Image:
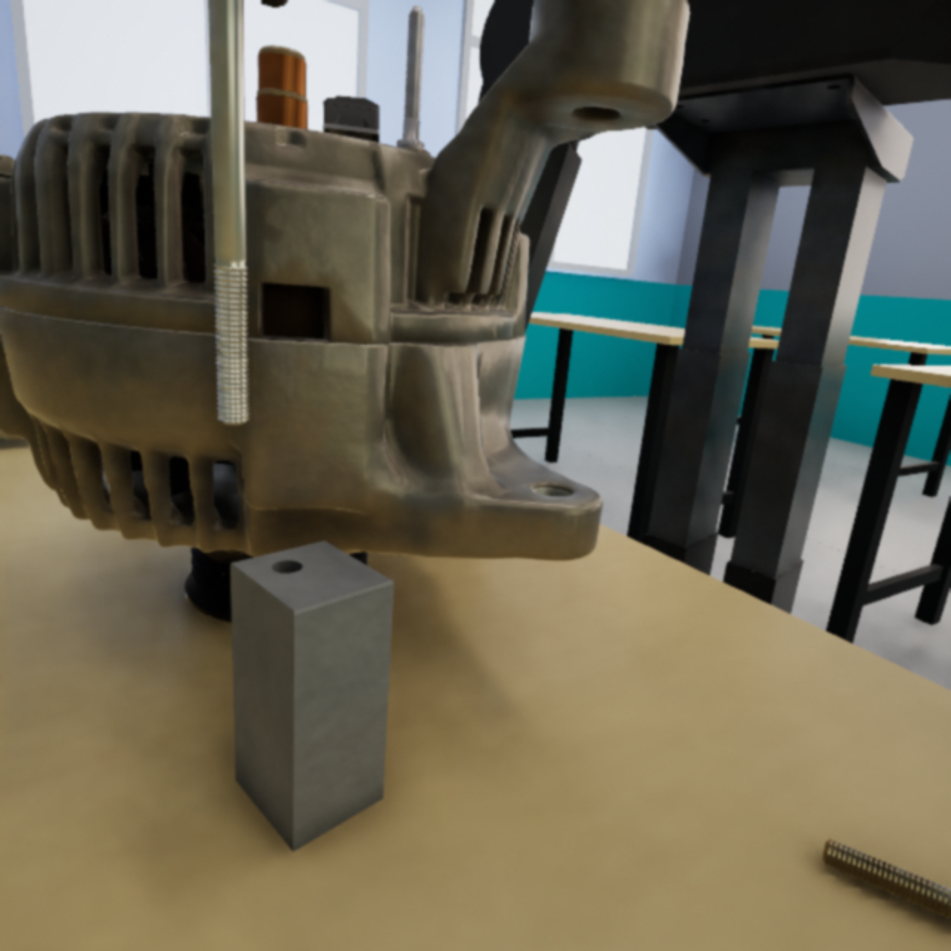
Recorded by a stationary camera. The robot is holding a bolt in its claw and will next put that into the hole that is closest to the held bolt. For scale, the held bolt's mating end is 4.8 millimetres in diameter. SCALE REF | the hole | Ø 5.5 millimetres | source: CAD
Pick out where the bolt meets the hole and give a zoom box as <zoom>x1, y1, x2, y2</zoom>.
<zoom>0, 180, 560, 740</zoom>
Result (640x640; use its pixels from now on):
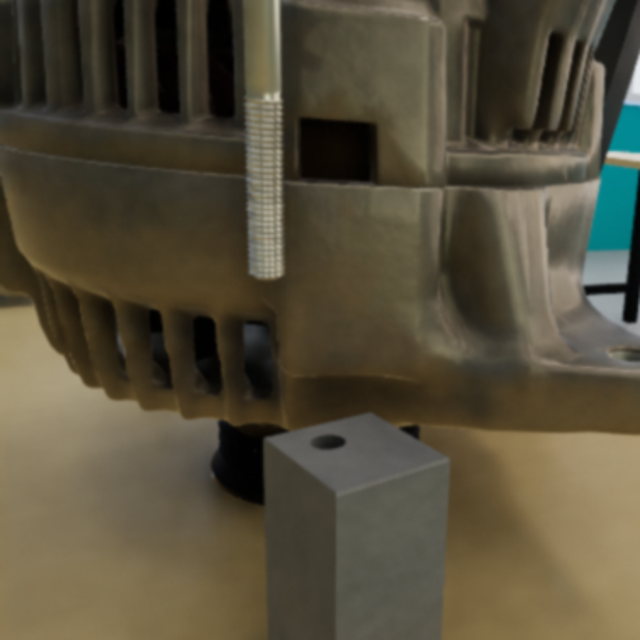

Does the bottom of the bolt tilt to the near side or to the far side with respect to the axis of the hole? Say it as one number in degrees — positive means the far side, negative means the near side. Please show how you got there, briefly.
If it were straight, the bolt would be seen about 78° from end-on
It's seen about 71° from end-on
Its upper end leans 78 - 71 = 7° to the near side, so its bottom points to the far side
Final answer: 7

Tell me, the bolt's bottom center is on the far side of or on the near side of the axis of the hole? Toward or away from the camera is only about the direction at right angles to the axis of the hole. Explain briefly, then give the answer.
Bottom at (267, 276), hole at (328, 442)
Gap along the axis ≈ 27.1 mm
Pushed straight in, it lands at (270, 452)
Its miss has a component of 7.7 px to the near side
Scale that way ≈ 2.73 px/mm
Offset = 7.7 / 2.73 = 2.8 mm
Final answer: near side
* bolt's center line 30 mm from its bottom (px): (262, 50)
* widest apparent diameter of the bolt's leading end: 36 px
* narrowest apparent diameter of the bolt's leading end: 11 px
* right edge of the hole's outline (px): (346, 441)
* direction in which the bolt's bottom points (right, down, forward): [-0.12, 0.92, 0.38]
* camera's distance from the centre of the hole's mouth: 12.4 cm
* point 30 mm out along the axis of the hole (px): (328, 254)
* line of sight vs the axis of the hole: 66 degrees
